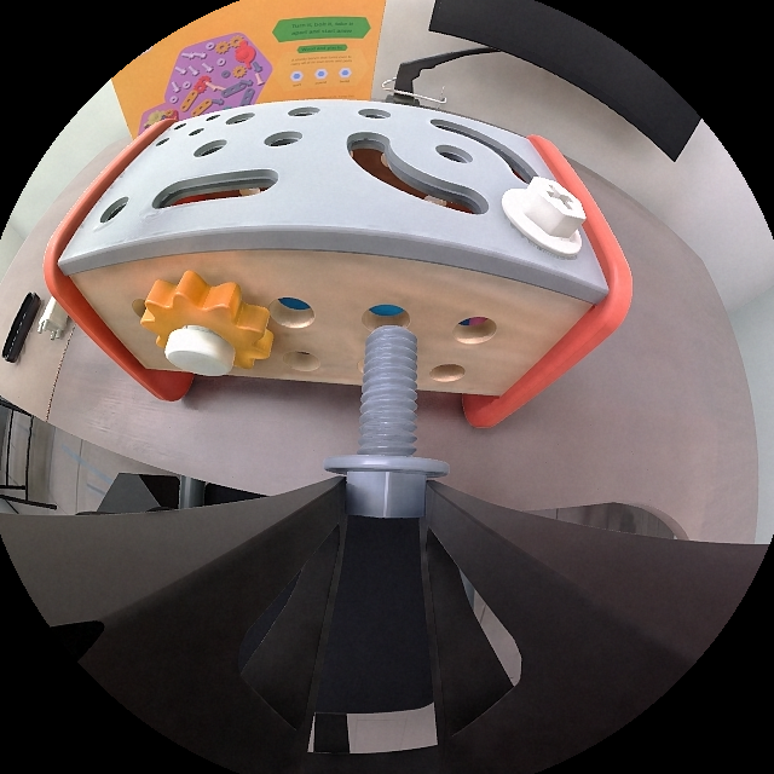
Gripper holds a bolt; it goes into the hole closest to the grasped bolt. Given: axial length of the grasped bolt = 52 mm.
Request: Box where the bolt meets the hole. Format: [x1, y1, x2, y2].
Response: [250, 200, 600, 550]
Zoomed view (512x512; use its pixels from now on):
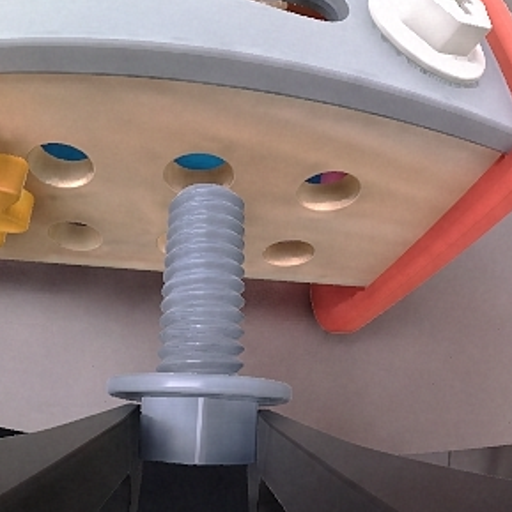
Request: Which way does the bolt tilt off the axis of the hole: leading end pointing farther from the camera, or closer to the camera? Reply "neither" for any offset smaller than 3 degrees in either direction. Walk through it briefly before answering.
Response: If it were straight, the bolt would be seen about 53° from end-on
It's seen about 58° from end-on
Its back end leans 58 - 53 = 5° farther from the camera, so its leading end points closer to the camera
=> Closer
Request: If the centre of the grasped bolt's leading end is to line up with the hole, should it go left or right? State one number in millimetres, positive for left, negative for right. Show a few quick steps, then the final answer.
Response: Leading end at (209,199), hole at (198,176)
Gap along the axis ≈ 14.0 mm
Pushed straight in, it lands at (209,151)
Its miss has a component of 10.2 px right
Scale that way ≈ 4.18 px/mm
Offset = 10.2 / 4.18 = 2.4 mm
=> 2.4
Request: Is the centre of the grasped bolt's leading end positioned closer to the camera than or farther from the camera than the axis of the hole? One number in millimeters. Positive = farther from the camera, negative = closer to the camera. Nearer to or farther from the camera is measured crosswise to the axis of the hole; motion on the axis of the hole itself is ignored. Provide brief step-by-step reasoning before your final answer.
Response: Leading end at (209,199), hole at (198,176)
Gap along the axis ≈ 14.0 mm
Pushed straight in, it lands at (209,151)
Its miss has a component of 25.0 px closer to the camera
Scale that way ≈ 2.73 px/mm
Offset = 25.0 / 2.73 = 9.2 mm
=> -9.2
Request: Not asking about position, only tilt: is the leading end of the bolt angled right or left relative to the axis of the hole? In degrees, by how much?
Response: 1 degree right
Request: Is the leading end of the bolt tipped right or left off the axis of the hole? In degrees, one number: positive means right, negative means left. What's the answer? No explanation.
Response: 1
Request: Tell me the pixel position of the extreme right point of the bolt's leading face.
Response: (243,201)
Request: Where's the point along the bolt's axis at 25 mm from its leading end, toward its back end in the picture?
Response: (204,313)
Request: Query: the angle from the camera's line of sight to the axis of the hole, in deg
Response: 50
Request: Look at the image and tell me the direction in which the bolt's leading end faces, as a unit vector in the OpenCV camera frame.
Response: [0.04, -0.93, 0.37]
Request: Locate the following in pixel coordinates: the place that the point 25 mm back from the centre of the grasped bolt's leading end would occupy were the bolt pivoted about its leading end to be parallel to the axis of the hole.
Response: (208,310)
